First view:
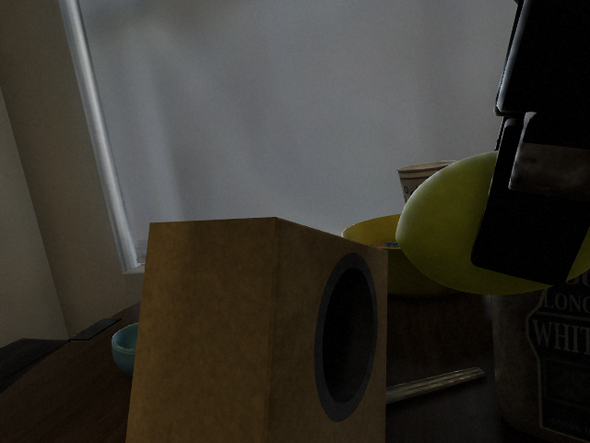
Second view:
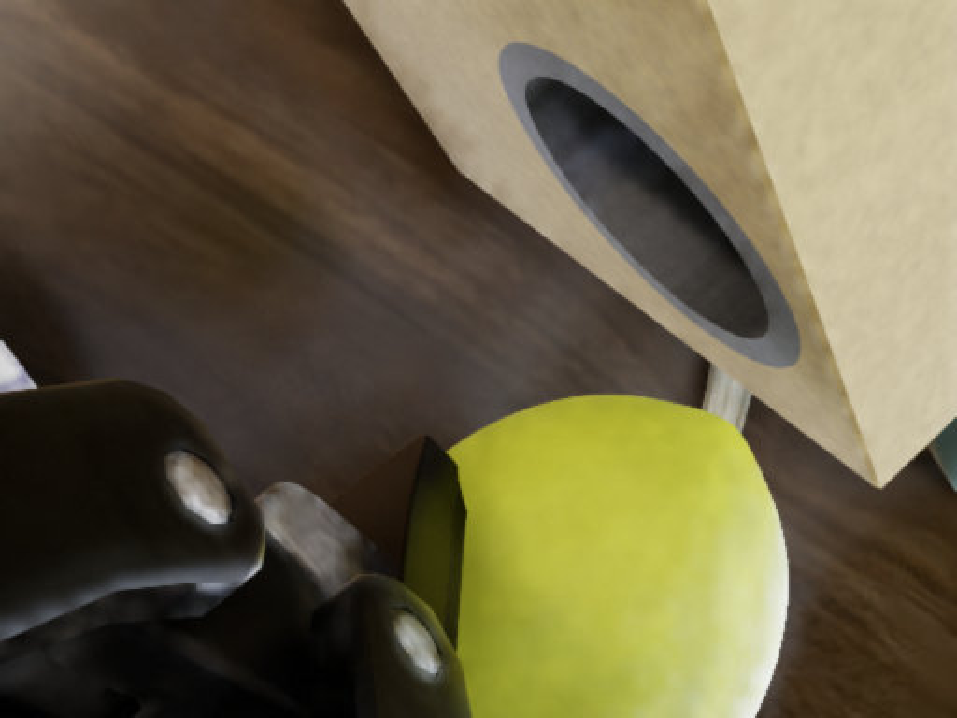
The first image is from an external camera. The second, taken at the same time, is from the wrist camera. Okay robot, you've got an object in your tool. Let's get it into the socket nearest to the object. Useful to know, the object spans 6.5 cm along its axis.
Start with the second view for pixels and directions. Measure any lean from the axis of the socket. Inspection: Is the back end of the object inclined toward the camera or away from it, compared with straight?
The back end is inclined 7° toward the camera.

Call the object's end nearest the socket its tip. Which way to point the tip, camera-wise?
Toward the camera.

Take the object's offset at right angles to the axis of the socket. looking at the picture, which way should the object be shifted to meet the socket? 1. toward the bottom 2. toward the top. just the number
2

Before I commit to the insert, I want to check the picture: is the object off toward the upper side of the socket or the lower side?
It's off toward the lower side in the picture.

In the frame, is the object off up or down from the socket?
down

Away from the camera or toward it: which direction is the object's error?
Toward the camera.

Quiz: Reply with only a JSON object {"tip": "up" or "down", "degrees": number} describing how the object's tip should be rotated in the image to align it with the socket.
{"tip": "down", "degrees": 4}

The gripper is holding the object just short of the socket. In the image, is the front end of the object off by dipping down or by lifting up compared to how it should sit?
up
